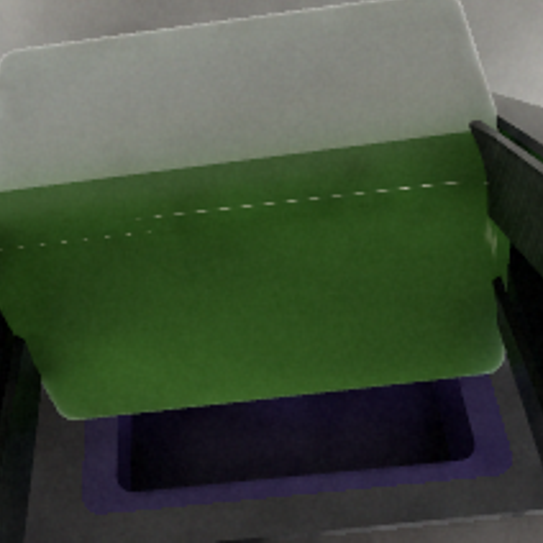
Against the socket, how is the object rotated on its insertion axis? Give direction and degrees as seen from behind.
Clockwise 2°
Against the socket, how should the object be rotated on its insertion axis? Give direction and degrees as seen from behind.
Anticlockwise 2°
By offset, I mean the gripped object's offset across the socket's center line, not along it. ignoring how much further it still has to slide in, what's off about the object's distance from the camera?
it's too close
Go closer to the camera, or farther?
Farther.
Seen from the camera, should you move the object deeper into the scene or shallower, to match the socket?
Deeper
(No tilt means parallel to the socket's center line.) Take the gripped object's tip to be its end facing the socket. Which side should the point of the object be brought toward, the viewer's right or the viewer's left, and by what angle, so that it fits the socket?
The viewer's left, 7°
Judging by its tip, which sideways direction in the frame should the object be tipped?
Left
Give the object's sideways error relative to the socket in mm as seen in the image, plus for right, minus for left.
-2 mm
